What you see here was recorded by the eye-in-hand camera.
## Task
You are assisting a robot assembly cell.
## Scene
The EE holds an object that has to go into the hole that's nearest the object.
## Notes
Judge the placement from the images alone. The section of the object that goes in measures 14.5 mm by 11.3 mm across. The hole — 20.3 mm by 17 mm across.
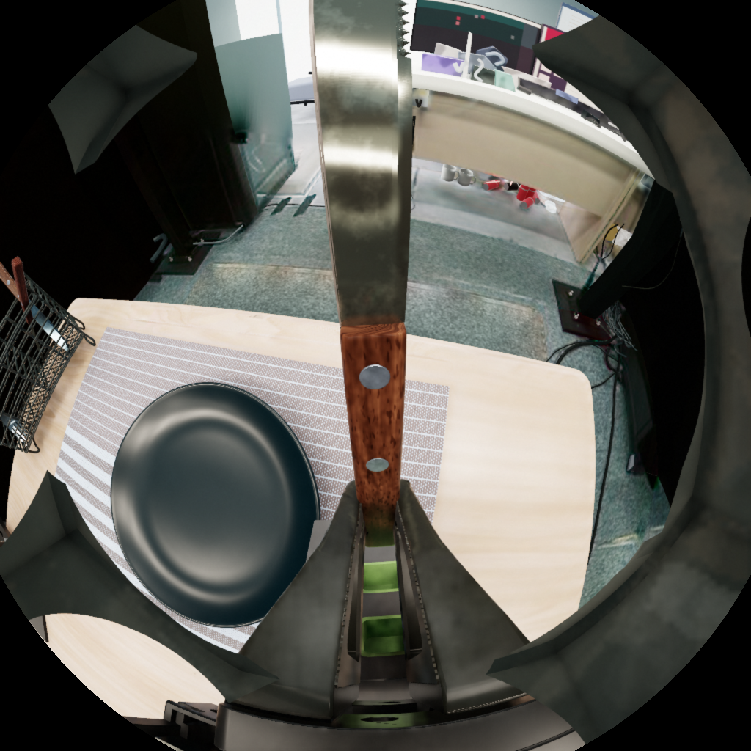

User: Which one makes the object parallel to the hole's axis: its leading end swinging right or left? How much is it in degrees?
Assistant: 0 degrees

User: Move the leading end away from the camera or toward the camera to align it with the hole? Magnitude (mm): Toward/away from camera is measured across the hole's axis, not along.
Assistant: toward, 1.8 mm

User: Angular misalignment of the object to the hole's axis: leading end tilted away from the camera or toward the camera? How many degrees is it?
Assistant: away, 27 degrees
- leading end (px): x=379, y=537
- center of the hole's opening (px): x=381, y=576
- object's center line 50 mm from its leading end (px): x=377, y=476
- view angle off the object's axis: 21 degrees
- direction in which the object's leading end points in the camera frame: [0.02, 0.80, 0.60]
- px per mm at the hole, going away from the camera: 1.5
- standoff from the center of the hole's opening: 25.3 mm
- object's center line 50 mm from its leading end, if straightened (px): x=374, y=432
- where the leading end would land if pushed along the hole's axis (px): x=381, y=573
